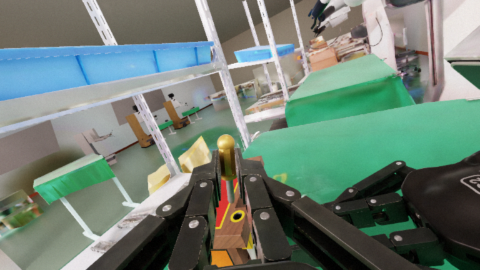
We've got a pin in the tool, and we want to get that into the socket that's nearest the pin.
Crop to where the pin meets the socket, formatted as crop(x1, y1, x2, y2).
crop(180, 130, 280, 230)
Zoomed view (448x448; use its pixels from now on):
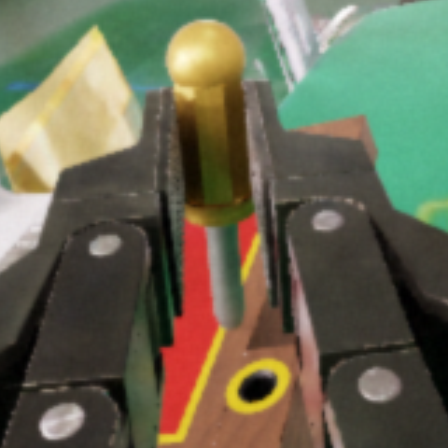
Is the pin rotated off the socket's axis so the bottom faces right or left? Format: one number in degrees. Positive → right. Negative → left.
-16
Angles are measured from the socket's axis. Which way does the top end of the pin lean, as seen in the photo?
Right
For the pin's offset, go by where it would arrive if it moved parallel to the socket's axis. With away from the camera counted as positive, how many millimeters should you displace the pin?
-3 mm
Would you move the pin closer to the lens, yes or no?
Yes
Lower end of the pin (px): (231, 324)
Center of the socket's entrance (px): (257, 385)
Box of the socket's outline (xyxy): [240, 370, 275, 400]
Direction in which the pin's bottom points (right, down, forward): [0.07, 0.97, 0.23]
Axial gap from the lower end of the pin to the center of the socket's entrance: 12 mm
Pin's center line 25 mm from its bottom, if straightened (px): (182, 217)
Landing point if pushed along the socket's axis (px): (253, 374)
